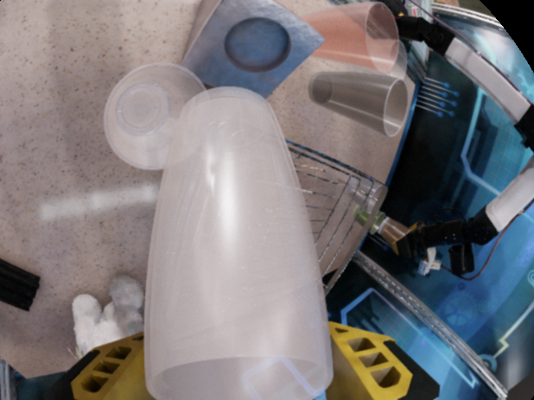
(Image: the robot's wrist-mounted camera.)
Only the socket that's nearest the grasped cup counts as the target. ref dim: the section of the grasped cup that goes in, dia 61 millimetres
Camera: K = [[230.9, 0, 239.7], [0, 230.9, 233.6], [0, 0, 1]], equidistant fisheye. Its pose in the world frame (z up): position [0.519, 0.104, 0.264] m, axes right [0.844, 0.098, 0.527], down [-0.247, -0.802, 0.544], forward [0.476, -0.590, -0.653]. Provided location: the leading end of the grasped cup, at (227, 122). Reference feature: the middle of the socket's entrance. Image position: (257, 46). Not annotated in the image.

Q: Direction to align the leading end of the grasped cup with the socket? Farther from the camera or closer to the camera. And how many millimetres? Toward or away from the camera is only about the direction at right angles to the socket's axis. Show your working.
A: Leading end at (227, 122), socket at (257, 46)
Gap along the axis ≈ 108.5 mm
Pushed straight in, it lands at (225, 50)
Its miss has a component of 0.8 px farther from the camera
Scale that way ≈ 0.88 px/mm
Offset = 0.8 / 0.88 = 0.9 mm
Answer: closer, 0.9 mm
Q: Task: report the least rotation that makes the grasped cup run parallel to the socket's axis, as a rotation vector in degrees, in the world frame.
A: [-3, -1, -2]
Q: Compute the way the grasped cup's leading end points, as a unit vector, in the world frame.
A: [0.32, 0.60, -0.73]
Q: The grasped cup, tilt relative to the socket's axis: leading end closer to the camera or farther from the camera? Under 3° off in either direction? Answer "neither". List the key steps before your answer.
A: If it were straight, the grasped cup would be seen about 42° from end-on
It's seen about 46° from end-on
Its tail end leans 46 - 42 = 4° farther from the camera, so its leading end points closer to the camera
Answer: closer
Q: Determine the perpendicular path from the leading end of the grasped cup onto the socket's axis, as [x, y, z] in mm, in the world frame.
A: [24.1, 7.7, 16.6]
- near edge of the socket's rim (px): (254, 17)
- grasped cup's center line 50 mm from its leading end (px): (229, 192)
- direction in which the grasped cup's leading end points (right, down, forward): [-0.06, -0.96, 0.28]
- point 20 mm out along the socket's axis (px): (260, 54)
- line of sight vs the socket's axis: 24°
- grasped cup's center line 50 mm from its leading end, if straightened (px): (229, 189)
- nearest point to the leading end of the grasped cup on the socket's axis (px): (276, 115)
